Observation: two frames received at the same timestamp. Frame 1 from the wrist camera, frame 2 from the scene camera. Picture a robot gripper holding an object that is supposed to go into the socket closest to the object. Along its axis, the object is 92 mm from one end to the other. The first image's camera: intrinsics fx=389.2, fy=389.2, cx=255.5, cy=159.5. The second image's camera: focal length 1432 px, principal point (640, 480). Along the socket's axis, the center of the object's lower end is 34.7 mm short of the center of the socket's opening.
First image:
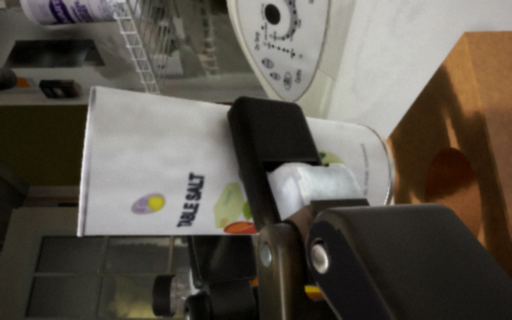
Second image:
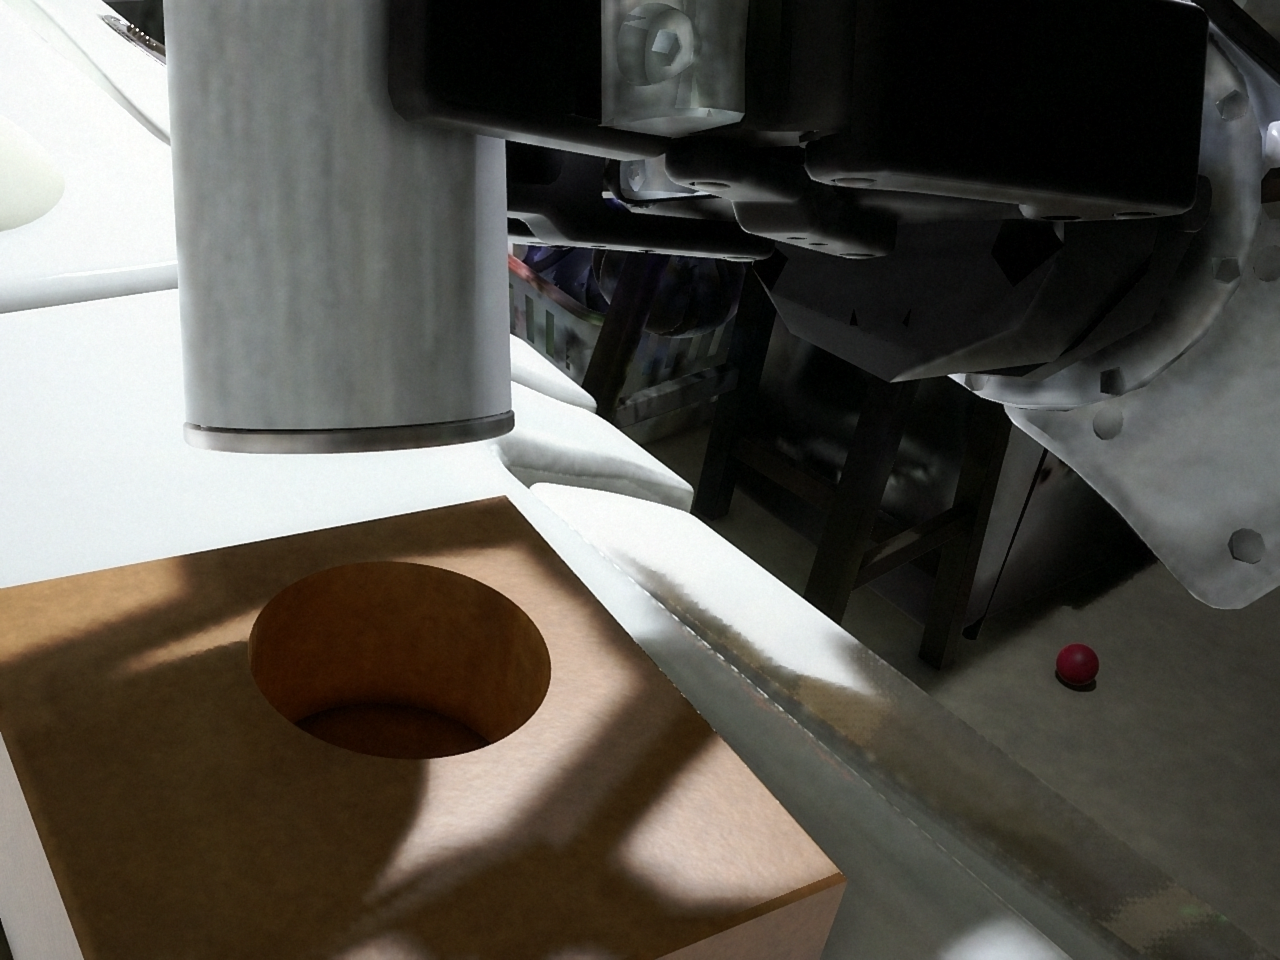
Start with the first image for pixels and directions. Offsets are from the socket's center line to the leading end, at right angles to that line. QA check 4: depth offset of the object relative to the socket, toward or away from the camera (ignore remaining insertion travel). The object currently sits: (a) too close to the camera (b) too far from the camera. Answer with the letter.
a

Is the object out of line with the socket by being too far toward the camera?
Yes

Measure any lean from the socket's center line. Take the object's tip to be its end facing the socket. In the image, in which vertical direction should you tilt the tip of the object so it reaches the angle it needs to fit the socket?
Up

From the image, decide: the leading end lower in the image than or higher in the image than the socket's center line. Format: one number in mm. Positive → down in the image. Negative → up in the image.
-9.3

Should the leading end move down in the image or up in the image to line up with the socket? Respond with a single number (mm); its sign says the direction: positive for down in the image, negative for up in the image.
9.3

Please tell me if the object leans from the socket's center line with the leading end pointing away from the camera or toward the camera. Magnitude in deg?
away, 26 deg
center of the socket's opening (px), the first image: (448, 203)
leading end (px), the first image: (354, 179)
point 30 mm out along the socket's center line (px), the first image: (367, 204)
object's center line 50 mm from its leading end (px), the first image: (227, 168)
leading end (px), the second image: (352, 435)
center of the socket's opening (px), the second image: (402, 651)
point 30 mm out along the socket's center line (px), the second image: (423, 471)
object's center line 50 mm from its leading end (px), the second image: (331, 24)
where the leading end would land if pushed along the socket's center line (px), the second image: (334, 649)
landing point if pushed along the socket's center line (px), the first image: (448, 178)
